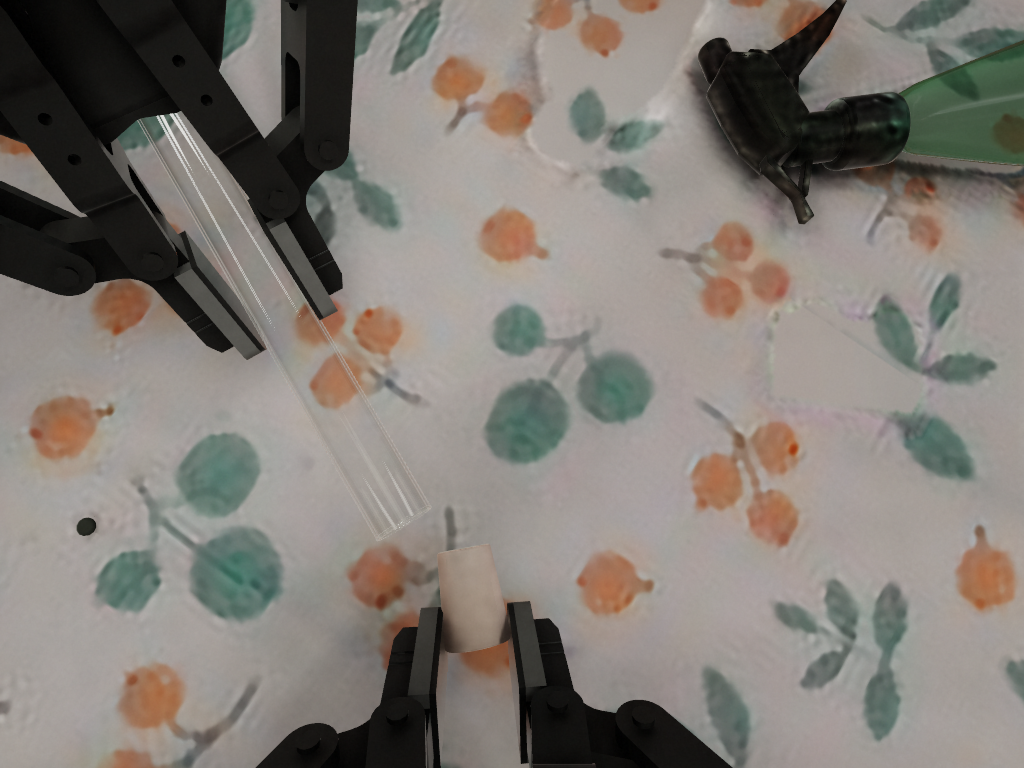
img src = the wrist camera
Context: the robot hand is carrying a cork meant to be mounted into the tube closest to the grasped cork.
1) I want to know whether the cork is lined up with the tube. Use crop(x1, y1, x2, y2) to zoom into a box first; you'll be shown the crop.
crop(300, 410, 620, 730)
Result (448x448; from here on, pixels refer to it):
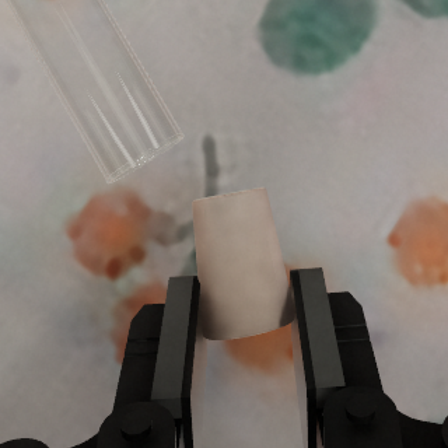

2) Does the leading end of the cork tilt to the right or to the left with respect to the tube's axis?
Right

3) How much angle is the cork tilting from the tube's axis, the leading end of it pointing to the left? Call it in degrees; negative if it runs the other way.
-22

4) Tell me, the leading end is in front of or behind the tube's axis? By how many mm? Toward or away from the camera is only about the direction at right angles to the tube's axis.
Unclear from this view: somewhere between 24.0 mm in front and 2.0 mm in front. A closer look or another angle would help.
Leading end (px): (228,193)
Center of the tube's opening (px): (147,160)
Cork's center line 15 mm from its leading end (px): (240,267)
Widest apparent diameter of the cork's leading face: 76 px
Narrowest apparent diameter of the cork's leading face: 2 px
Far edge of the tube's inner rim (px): (149,161)
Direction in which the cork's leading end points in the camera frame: [-0.18, -0.96, 0.23]
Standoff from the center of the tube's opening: 15.7 mm
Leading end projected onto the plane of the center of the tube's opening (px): (191,129)
